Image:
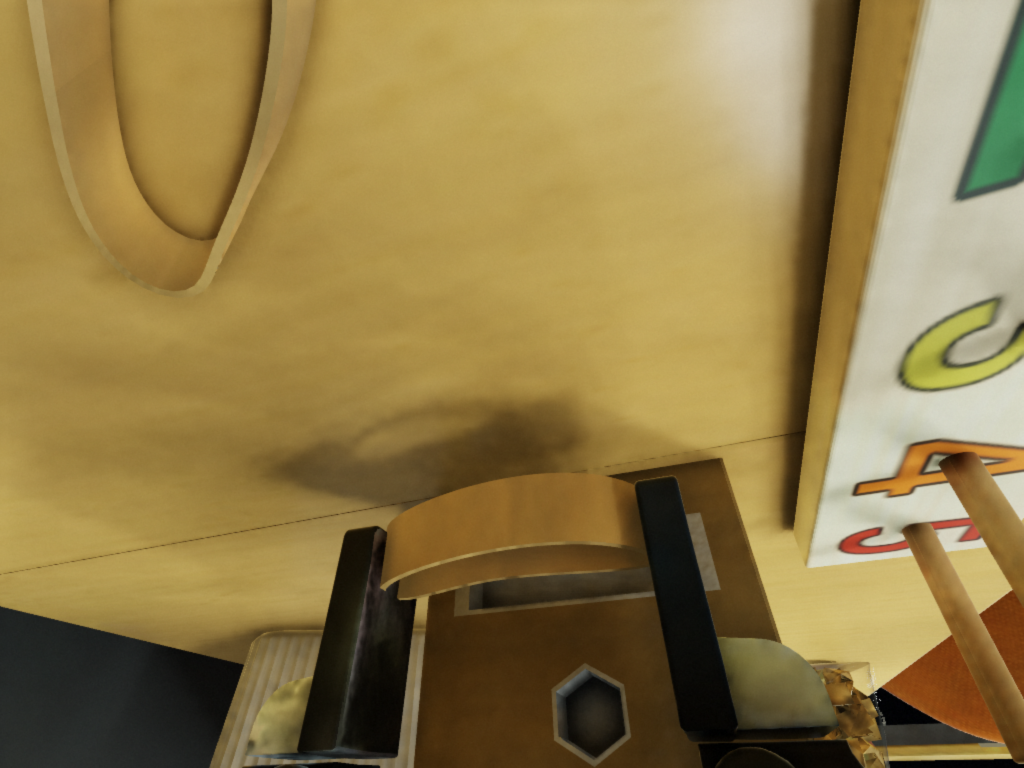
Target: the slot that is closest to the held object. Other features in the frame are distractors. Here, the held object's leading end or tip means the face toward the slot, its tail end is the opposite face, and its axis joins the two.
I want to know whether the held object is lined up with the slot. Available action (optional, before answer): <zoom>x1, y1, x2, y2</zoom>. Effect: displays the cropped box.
<zoom>310, 298, 780, 768</zoom>
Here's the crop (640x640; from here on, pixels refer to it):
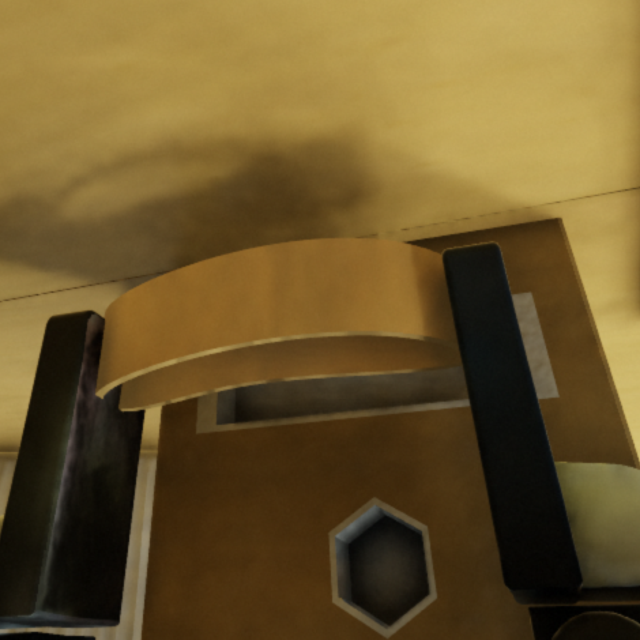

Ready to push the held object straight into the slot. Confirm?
Not yet. Move the held object 5.7 mm to the right and 7.9 mm toward the top of the picture. Then push it straight in.
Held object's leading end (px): [283, 347]
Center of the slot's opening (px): [361, 363]
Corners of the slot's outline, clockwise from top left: [219, 339], [510, 300], [532, 392], [216, 425]
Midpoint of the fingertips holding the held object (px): [276, 289]
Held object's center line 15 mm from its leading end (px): [249, 308]
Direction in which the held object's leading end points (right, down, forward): [0.30, 0.60, 0.74]
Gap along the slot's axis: 33.2 mm
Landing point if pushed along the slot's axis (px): [334, 409]
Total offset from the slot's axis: 9.7 mm
